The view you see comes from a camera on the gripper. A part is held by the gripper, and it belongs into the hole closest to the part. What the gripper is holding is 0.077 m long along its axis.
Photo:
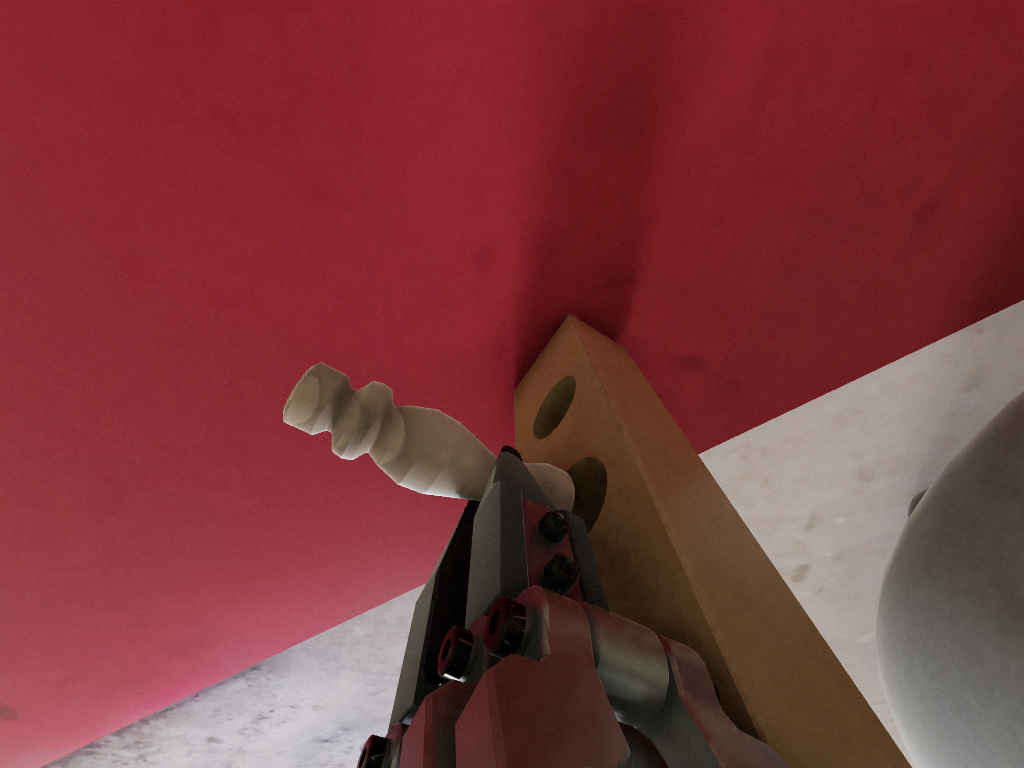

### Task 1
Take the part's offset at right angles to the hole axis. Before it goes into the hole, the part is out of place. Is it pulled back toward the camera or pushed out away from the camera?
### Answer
Pushed out

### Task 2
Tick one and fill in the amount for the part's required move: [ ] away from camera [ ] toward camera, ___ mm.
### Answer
Toward camera, 6 mm

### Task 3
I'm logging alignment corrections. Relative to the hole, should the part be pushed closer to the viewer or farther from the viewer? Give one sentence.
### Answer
It should be pushed closer to the viewer.

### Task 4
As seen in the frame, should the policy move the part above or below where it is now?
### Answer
Above

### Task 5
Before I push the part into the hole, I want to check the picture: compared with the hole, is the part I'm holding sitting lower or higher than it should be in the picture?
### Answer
lower
